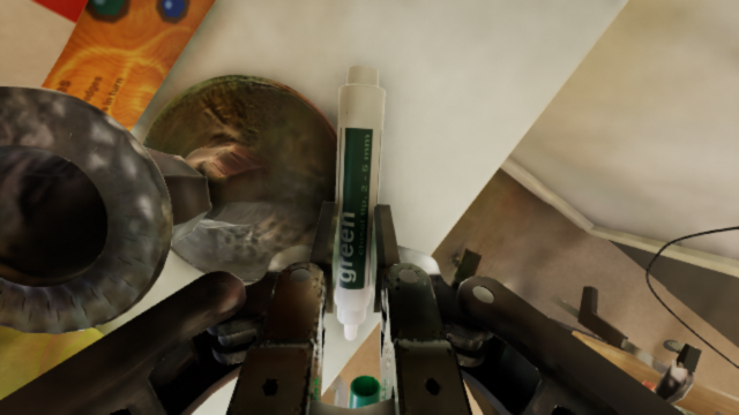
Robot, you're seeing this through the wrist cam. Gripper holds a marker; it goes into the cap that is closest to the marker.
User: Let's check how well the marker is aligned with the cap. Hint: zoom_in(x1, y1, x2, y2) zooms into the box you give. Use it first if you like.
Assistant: zoom_in(250, 215, 450, 415)
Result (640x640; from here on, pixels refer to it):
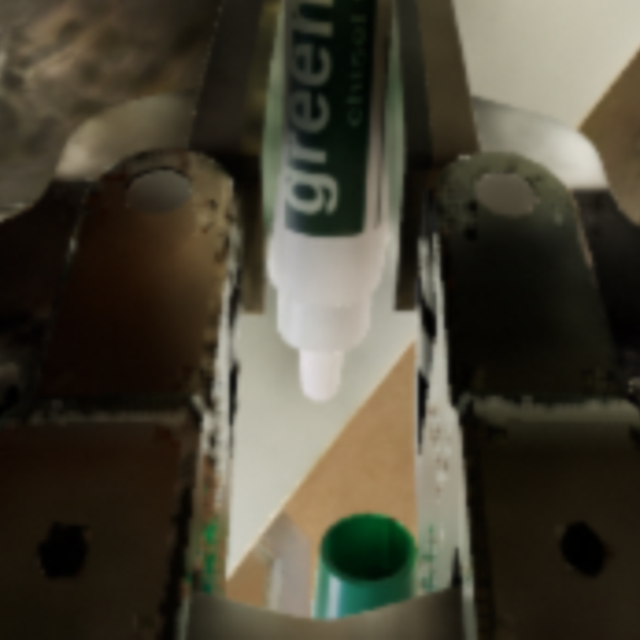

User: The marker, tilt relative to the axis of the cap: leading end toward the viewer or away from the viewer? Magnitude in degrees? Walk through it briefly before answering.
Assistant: If it were straight, the marker would be seen about 57° from end-on
It's seen about 51° from end-on
Its tail end leans 57 - 51 = 6° toward the viewer, so its leading end points away from the viewer
Answer: Away, 6 degrees

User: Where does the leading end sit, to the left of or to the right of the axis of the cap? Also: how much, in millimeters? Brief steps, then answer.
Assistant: Leading end at [319, 400], cap at [368, 546]
Gap along the axis ≈ 28.0 mm
Pushed straight in, it lands at [313, 574]
Its miss has a component of 54.0 px to the left
Scale that way ≈ 6.63 px/mm
Offset = 54.0 / 6.63 = 8.1 mm
Answer: Left, 8.1 mm

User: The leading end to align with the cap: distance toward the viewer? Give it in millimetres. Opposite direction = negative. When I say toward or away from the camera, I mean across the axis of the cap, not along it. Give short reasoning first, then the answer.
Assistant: Leading end at [319, 400], cap at [368, 546]
Gap along the axis ≈ 28.0 mm
Pushed straight in, it lands at [313, 574]
Its miss has a component of 29.4 px toward the viewer
Scale that way ≈ 5.14 px/mm
Offset = 29.4 / 5.14 = 5.7 mm
Answer: -5.7
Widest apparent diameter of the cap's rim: 85 px
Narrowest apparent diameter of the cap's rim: 65 px
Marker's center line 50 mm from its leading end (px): [335, 71]
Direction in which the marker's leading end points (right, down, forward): [-0.06, 0.97, 0.24]
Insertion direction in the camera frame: [-0.04, 0.99, 0.14]
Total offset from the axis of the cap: 10.0 mm
